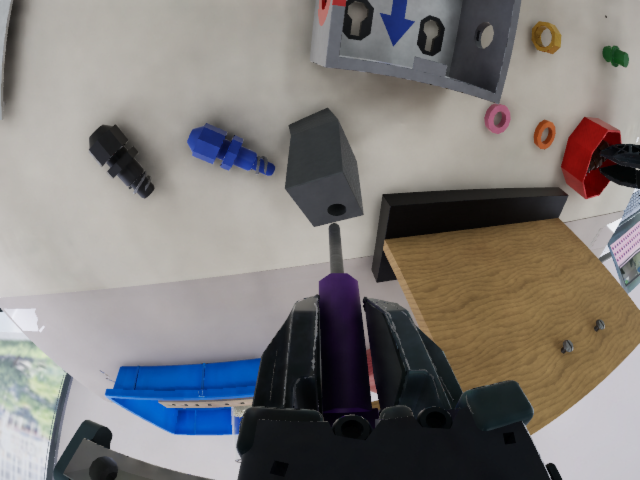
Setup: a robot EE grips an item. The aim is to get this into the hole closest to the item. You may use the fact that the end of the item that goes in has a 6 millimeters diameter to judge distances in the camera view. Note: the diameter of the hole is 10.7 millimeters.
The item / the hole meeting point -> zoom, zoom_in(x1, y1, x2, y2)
zoom_in(280, 180, 380, 280)
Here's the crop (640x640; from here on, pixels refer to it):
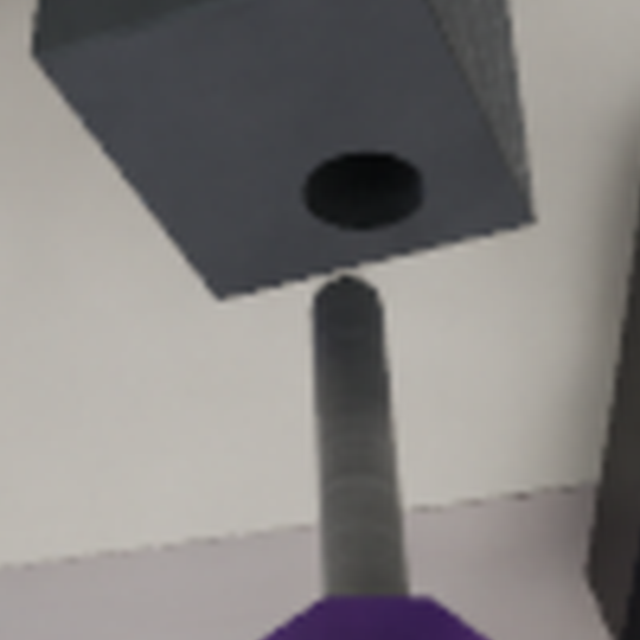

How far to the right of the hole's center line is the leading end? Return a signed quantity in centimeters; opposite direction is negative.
-0.20

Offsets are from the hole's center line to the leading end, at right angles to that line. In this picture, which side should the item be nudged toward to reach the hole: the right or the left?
It should be nudged toward the right.

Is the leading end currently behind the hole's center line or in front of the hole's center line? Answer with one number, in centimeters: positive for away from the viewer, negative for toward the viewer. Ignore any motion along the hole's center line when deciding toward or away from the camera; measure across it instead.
0.00

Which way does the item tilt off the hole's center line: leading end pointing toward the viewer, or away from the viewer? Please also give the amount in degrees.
18 degrees away

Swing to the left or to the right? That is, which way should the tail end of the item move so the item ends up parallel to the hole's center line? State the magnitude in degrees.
1 degree left

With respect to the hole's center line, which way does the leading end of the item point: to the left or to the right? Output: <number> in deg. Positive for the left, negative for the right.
+1

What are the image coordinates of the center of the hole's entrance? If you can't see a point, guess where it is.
(364,191)

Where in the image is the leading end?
(345,290)

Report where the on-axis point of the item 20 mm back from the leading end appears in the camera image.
(356,452)

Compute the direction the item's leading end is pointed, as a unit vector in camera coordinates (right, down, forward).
[0.00, -0.64, 0.77]

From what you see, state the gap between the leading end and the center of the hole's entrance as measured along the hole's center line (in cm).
1.02

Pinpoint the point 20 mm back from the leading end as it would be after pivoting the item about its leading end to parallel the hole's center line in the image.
(352,503)

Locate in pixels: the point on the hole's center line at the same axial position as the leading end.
(369,288)

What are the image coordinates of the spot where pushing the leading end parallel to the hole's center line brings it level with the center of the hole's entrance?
(341,192)
